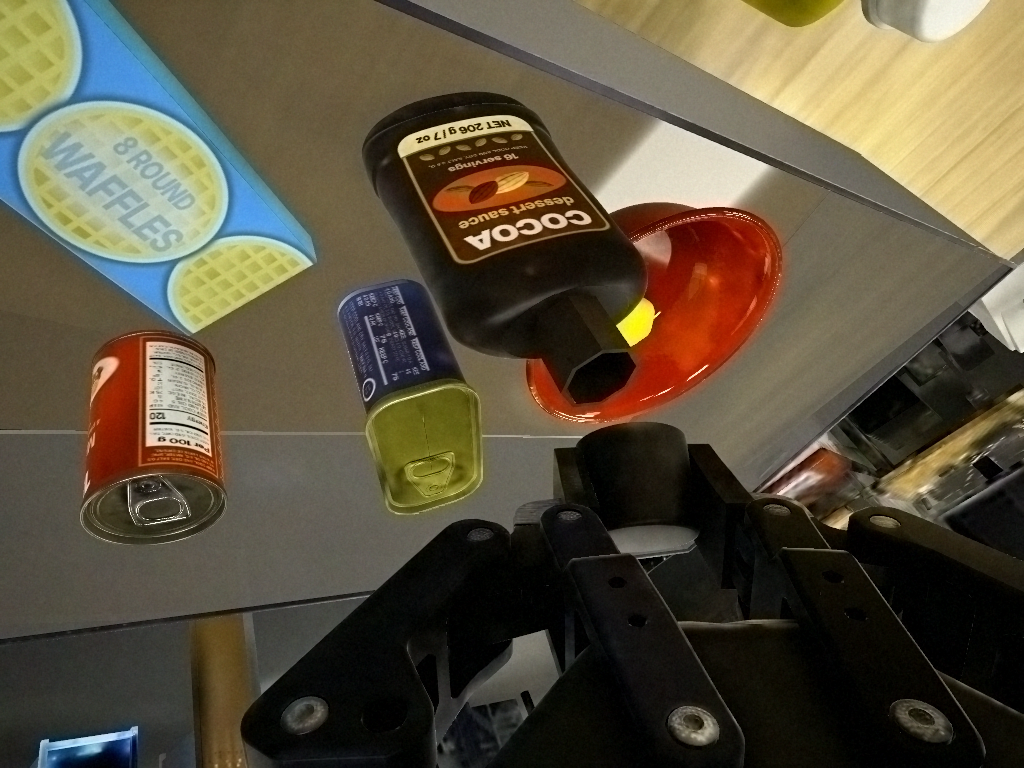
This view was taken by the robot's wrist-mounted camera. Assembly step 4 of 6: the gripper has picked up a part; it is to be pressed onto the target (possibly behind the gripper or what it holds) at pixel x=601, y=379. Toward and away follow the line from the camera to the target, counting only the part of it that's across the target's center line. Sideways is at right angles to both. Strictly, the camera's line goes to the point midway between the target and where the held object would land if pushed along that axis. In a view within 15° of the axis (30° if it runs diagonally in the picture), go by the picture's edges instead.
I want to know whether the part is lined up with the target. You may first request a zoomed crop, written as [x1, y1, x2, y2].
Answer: [460, 320, 740, 600]
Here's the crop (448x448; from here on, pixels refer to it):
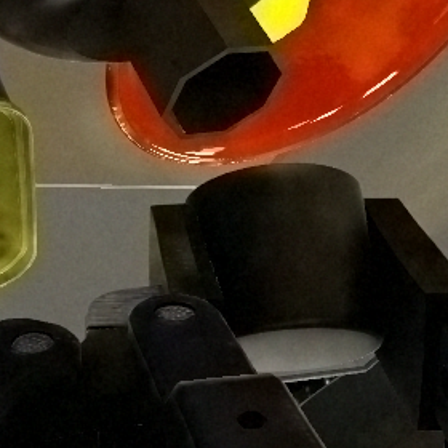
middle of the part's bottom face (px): [271, 198]
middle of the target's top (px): [226, 94]
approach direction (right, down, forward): [-0.36, -0.72, 0.59]
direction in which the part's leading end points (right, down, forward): [-0.02, -0.88, 0.48]
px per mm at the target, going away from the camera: 3.0
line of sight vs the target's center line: 57.3 degrees
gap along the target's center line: 20 mm
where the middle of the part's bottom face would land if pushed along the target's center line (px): [220, 114]
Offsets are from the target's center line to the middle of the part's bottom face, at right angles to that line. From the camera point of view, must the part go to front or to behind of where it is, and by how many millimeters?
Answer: To front, 5 mm
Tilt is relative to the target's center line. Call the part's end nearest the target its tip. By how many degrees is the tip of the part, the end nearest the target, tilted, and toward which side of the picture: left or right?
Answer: 22.2° to the right
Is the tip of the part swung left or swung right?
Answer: It's swung right.
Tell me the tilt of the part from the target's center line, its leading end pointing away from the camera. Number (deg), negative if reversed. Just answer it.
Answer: -2.1
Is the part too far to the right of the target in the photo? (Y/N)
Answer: N
